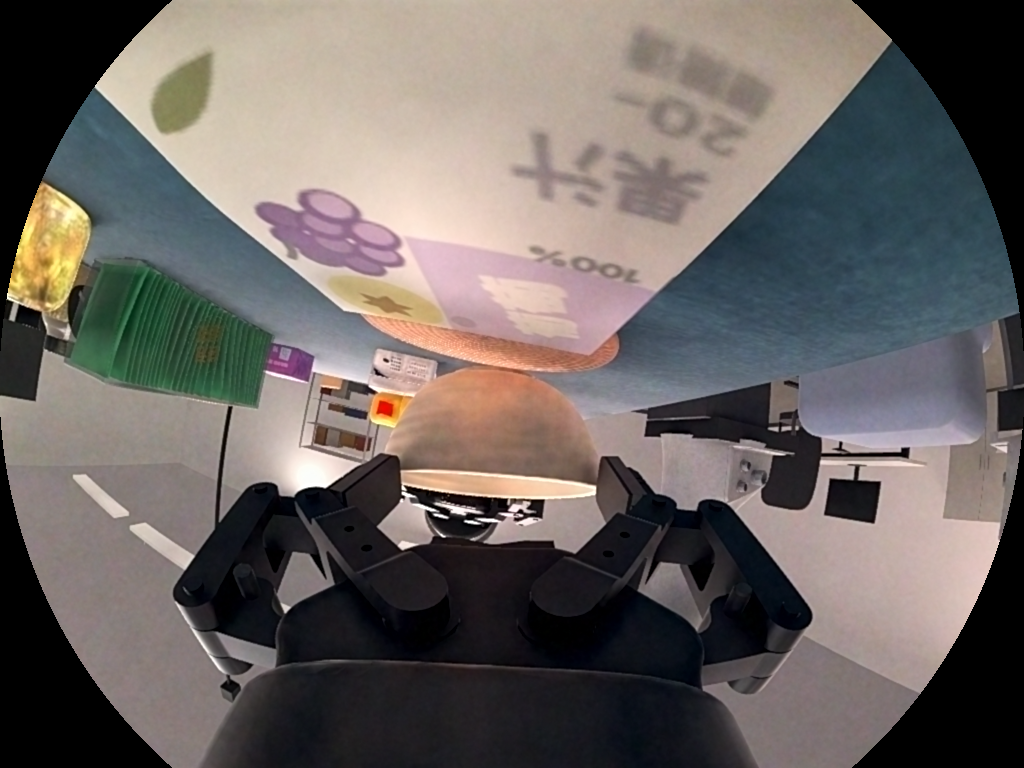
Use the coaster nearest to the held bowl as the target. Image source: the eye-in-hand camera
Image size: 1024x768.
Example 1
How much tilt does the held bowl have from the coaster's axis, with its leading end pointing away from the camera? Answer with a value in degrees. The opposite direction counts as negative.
15
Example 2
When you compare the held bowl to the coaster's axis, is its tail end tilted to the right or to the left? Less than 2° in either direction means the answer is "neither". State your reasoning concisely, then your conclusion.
Leading end at (495, 385)
50 mm back along its center line: (487, 474)
If it were straight, that would be at (478, 473)
The difference has a component of 7.7 px to the right
At about 1.87 px/mm, that's 7.7 / 1.87 = 4.1 mm
Its tail end leans asin(4.1 / 50) = 5° that way, so its leading end points to the left
Answer: Right
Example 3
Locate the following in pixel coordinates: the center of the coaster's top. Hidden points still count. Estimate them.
(481, 338)
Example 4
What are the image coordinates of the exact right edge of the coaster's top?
(606, 365)
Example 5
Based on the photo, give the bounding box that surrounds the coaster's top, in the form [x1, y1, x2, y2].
[352, 278, 615, 372]
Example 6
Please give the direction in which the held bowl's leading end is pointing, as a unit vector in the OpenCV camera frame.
[0.07, -0.92, 0.39]
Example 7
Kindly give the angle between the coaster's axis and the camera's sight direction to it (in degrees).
75°
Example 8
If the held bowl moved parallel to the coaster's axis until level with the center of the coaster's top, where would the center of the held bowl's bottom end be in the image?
(503, 341)
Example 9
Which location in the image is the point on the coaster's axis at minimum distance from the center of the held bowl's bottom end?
(472, 381)
